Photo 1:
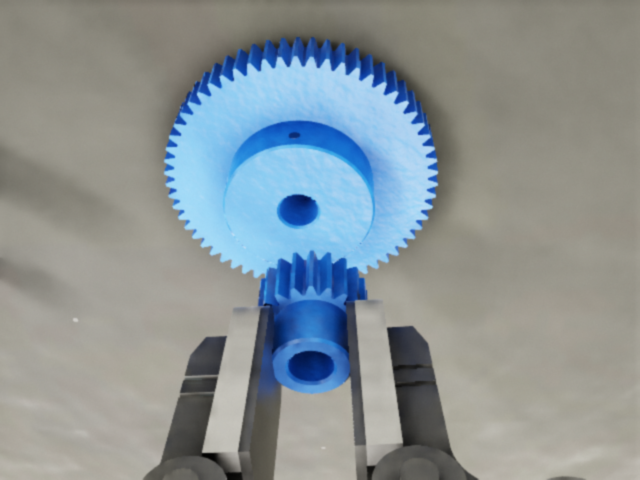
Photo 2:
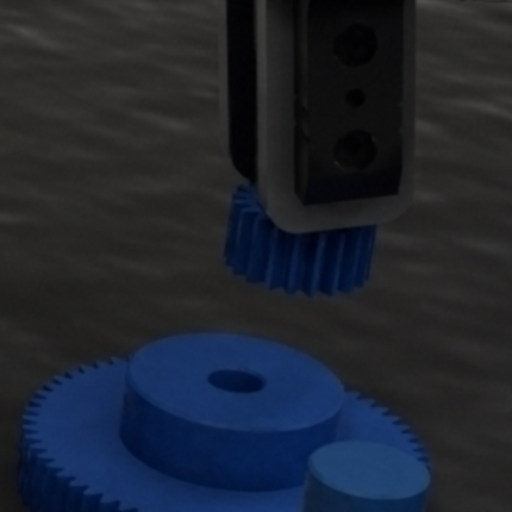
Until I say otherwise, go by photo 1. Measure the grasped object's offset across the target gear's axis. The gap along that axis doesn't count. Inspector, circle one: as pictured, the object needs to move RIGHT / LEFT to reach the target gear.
Left
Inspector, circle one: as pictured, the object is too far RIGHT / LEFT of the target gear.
Right
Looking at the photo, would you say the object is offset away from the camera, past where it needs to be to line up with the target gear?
Yes
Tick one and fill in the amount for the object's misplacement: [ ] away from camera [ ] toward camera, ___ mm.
Away from camera, 7 mm
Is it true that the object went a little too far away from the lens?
Yes
